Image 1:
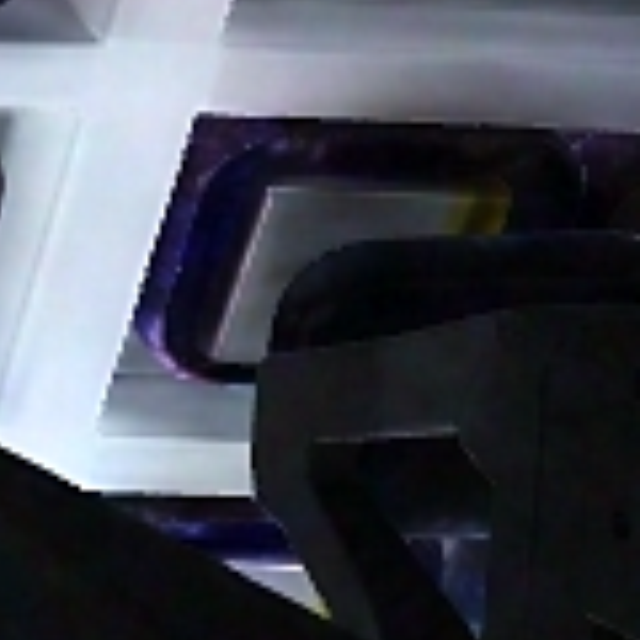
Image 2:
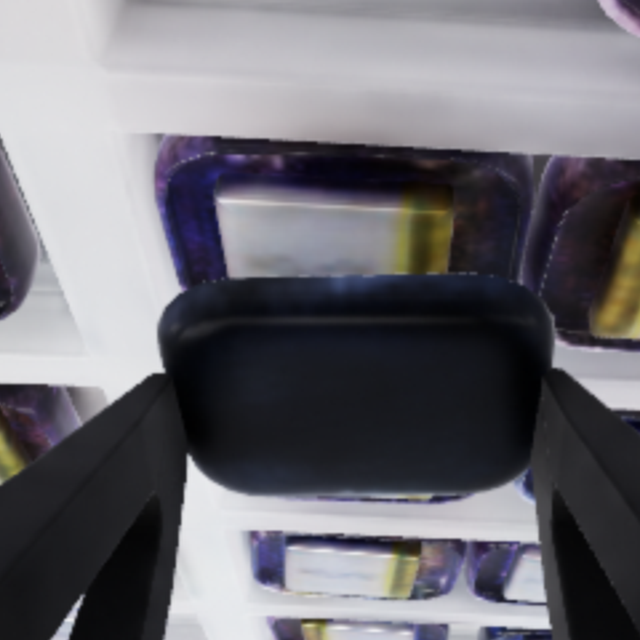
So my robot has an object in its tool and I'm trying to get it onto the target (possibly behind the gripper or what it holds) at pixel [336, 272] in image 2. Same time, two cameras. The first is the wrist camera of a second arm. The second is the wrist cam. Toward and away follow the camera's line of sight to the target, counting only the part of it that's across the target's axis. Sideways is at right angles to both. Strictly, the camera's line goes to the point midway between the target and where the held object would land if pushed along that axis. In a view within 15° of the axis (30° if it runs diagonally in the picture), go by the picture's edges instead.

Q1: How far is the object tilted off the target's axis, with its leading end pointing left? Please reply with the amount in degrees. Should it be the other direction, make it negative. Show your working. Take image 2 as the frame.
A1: Leading end at (360, 390)
10 mm back along its center line: (357, 456)
If it were straight, that would be at (355, 465)
The difference has a component of 1.1 px right
At about 8.66 px/mm, that's 1.1 / 8.66 = 0.1 mm
Its tail end leans asin(0.1 / 10) = 1° that way, so its leading end points left
So: 1
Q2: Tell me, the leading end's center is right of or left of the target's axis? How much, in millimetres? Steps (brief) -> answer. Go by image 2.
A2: Leading end at (360, 390), target at (336, 272)
Gap along the axis ≈ 15.7 mm
Pushed straight on, it lands at (366, 288)
Its miss has a component of 31.7 px right
Scale that way ≈ 7.62 px/mm
Offset = 31.7 / 7.62 = 4.2 mm
So: Right, 4.2 mm
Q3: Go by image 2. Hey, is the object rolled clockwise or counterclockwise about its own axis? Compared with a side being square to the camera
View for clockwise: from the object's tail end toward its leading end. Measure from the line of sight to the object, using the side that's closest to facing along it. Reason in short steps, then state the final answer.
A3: Across its leading end, its midline runs from (172, 394) to (549, 387)
Square to the camera, that would run from (170, 383) to (547, 397)
So it's rolled about 5° counterclockwise
So: Counterclockwise
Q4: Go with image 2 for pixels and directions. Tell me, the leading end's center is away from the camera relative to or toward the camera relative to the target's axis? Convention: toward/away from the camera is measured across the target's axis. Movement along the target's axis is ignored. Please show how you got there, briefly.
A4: Image 2: leading end at (360, 390), target at (336, 272)
Image 1: leading end at (461, 386), target at (362, 282)
Let g be the gap along the axis, d the offset away from image 2's camera, and s the offset to the right in image 2
s ≈ 4.2 mm
In image 2 it looks 14.2 mm out along the axis: 0.8 g + 0.61 d - 0.01 s = 14.2
In image 1 it looks 0.6 mm across the axis (right is positive): -0.76 d + 0.65 s = 0.6
Solving: g = 15.7 mm, d = 2.8 mm
So: Away
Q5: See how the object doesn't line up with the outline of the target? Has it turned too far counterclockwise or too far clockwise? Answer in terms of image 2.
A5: counterclockwise
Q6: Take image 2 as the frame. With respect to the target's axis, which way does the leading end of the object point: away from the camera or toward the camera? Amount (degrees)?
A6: Away, 11°
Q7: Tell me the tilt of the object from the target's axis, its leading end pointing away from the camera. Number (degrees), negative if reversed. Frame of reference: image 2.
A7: 11
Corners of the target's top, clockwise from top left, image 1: (272, 186), (522, 193), (450, 375), (209, 368)
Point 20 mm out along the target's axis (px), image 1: (455, 387)
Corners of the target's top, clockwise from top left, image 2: (210, 199), (456, 209), (441, 334), (234, 326)
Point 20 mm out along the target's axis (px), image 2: (324, 407)
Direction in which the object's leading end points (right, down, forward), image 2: [0.00, -0.66, 0.75]
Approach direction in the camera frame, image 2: [0.03, -0.79, 0.61]
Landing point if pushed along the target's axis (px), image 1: (388, 304)
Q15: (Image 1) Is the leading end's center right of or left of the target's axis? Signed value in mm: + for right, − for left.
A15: 0.5
